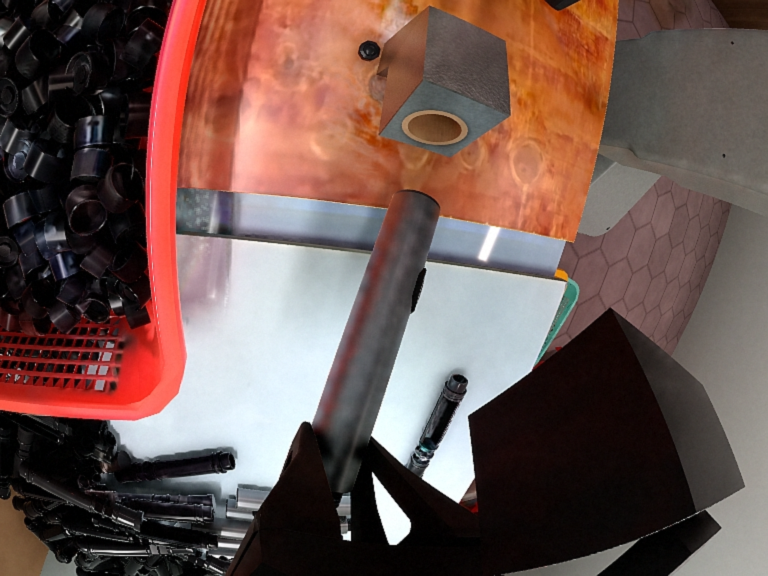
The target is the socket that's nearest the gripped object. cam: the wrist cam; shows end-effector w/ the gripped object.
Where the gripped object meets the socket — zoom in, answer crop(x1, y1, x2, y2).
crop(250, 40, 640, 430)
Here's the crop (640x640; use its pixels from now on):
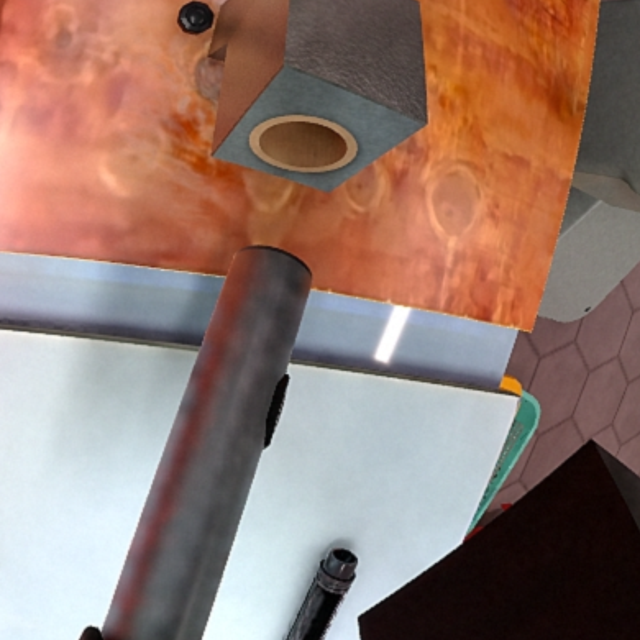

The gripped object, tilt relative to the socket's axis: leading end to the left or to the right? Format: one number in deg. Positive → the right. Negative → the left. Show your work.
Leading end at (273, 269)
50 mm back along its center line: (224, 416)
If it were straight, that would be at (255, 429)
The difference has a component of 30.8 px to the left
At about 3.47 px/mm, that's 30.8 / 3.47 = 8.9 mm
Its tail end leans asin(8.9 / 50) = 10° that way, so its leading end points to the right
Answer: 10

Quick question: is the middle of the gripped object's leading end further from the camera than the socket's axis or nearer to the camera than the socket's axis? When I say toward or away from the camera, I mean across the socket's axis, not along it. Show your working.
Leading end at (273, 269), socket at (303, 145)
Gap along the axis ≈ 36.5 mm
Pushed straight in, it lands at (282, 168)
Its miss has a component of 24.6 px further from the camera
Scale that way ≈ 1.56 px/mm
Offset = 24.6 / 1.56 = 15.8 mm
Answer: further

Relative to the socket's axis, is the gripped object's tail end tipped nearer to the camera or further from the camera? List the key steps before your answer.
If it were straight, the gripped object would be seen about 71° from end-on
It's seen about 59° from end-on
Its tail end leans 71 - 59 = 12° nearer to the camera, so its leading end points further from the camera
Answer: nearer
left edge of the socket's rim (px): (258, 141)
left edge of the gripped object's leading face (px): (233, 259)
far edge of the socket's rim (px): (300, 167)
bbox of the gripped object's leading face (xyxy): [233, 244, 313, 292]
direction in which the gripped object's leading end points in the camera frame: [0.31, -0.91, 0.28]
